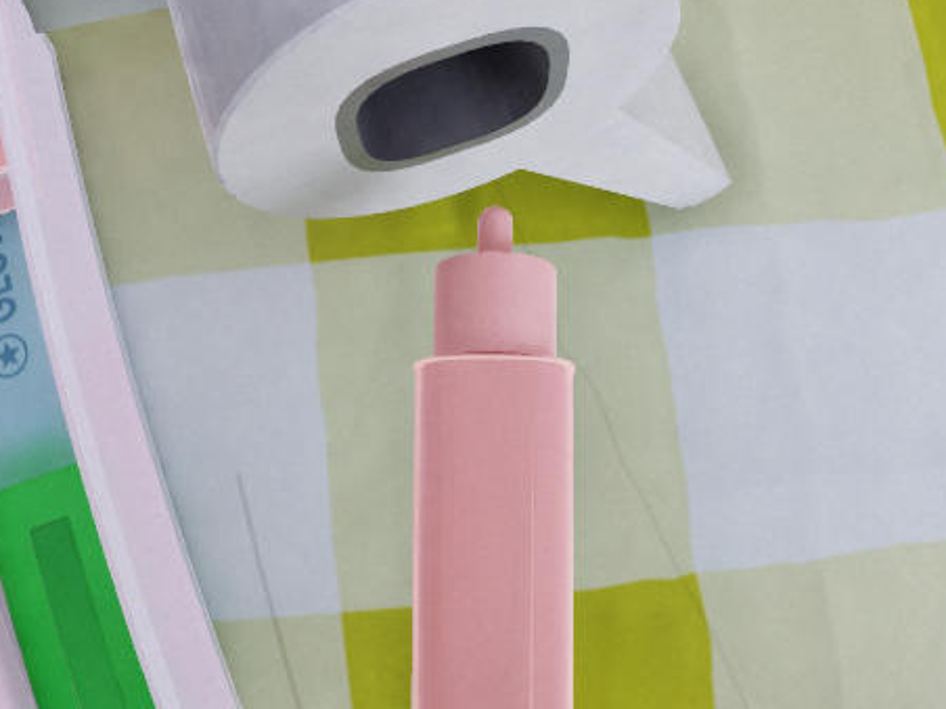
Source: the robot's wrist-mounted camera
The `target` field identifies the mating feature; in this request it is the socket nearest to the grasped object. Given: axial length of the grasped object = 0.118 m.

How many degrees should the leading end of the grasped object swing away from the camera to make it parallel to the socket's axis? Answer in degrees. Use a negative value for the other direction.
-3
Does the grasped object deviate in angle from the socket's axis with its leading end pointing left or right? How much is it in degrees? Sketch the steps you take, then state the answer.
Leading end at x=495, y=206
30 mm back along its center line: x=493, y=525
If it were straight, that would be at x=611, y=504
The difference has a component of 117.2 px left
At about 11.18 px/mm, that's 117.2 / 11.18 = 10.5 mm
Its rear end leans asin(10.5 / 30) = 20° that way, so its leading end points right
=> right, 20°
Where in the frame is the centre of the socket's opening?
x=454, y=104
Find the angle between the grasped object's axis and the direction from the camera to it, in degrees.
69°
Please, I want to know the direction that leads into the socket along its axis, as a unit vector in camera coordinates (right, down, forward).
[-0.35, -0.92, 0.17]
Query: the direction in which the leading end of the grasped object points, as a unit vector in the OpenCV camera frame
[0.00, -0.98, 0.20]
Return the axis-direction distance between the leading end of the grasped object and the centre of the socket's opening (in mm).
11.2 mm
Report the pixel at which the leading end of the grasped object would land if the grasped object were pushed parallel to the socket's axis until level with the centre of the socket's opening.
x=456, y=108
